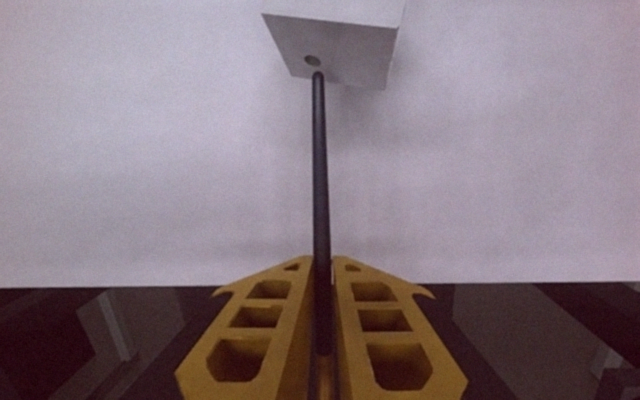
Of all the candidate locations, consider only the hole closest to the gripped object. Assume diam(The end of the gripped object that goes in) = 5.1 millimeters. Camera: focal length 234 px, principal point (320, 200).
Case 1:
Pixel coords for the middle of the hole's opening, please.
(312, 61)
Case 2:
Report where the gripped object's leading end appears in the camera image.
(317, 71)
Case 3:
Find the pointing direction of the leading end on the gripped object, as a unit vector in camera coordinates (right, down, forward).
[-0.03, -0.99, -0.11]
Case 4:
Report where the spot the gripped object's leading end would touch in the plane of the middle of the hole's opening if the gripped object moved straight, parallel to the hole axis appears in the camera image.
(319, 63)
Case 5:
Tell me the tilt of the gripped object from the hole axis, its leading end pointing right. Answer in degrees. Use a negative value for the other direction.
-16
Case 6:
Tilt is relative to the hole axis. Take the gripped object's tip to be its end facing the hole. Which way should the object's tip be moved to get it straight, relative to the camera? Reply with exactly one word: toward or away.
away
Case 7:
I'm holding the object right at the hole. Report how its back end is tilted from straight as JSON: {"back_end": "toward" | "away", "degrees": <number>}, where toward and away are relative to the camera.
{"back_end": "away", "degrees": 5}
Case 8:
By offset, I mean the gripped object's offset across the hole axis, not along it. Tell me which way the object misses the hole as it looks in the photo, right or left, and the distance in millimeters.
Right, 3 millimeters
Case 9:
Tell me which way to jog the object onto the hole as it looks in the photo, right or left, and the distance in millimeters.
Left, 3 millimeters
